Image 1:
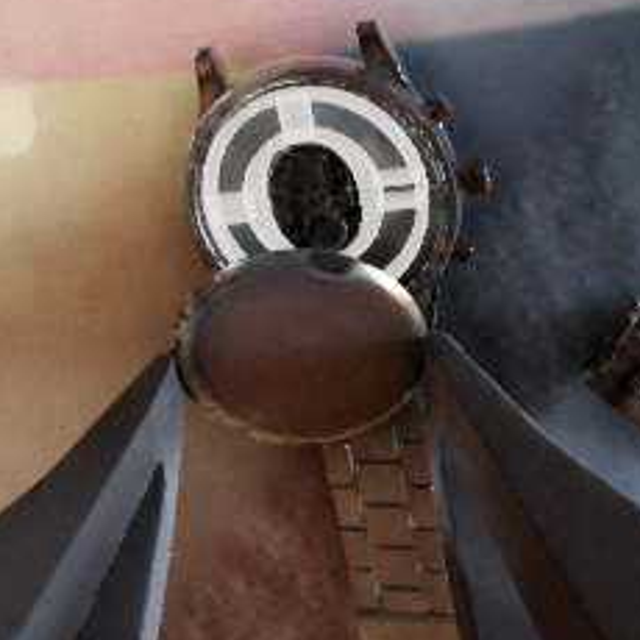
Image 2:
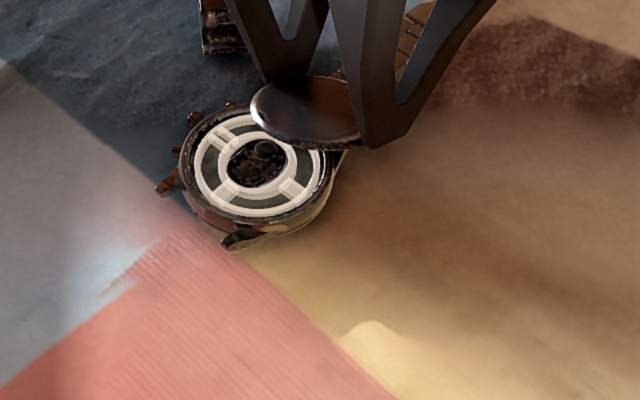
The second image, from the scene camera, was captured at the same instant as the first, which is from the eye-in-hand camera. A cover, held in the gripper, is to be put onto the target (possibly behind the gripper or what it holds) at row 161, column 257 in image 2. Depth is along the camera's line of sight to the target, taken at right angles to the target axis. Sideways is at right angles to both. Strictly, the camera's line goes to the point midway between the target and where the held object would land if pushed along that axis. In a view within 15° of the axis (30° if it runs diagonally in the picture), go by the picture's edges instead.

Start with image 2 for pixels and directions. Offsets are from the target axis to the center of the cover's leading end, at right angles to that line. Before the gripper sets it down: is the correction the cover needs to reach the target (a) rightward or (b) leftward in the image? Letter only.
b
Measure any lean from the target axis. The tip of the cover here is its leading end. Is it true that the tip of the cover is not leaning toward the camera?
No
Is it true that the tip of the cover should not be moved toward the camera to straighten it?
Yes
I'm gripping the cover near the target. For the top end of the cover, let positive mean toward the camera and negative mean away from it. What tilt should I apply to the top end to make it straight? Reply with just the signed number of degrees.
17
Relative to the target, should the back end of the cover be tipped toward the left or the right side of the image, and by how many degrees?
Toward the left side, 2 degrees
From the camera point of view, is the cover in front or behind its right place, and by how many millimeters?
Behind, 13 mm
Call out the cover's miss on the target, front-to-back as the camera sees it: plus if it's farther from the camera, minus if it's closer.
+13 mm
